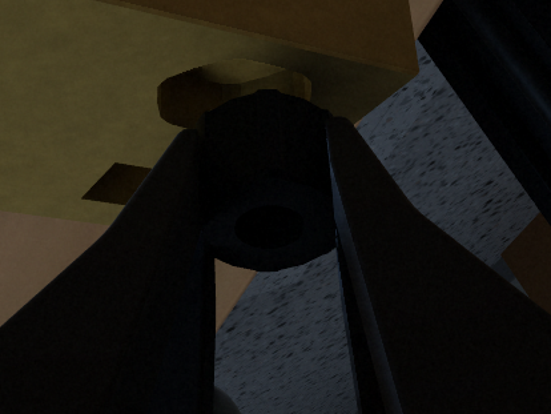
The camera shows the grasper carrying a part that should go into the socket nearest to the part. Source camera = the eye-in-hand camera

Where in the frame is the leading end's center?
(265, 136)
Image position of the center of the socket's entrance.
(234, 100)
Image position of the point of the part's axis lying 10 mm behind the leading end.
(268, 192)
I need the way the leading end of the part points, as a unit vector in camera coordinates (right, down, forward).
[-0.05, -0.65, 0.76]
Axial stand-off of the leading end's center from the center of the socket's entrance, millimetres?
8.0 mm
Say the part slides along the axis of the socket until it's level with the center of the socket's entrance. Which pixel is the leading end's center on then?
(262, 87)
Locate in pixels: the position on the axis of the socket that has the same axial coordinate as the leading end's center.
(236, 148)
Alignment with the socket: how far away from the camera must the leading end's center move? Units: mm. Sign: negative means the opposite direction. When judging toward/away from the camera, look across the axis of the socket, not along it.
3.4
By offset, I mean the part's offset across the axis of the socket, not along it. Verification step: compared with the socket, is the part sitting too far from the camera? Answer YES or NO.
NO
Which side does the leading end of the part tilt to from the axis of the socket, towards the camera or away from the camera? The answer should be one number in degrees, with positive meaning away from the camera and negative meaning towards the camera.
16
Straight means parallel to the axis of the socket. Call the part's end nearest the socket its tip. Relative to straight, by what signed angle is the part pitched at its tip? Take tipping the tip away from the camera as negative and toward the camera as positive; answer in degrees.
-16°
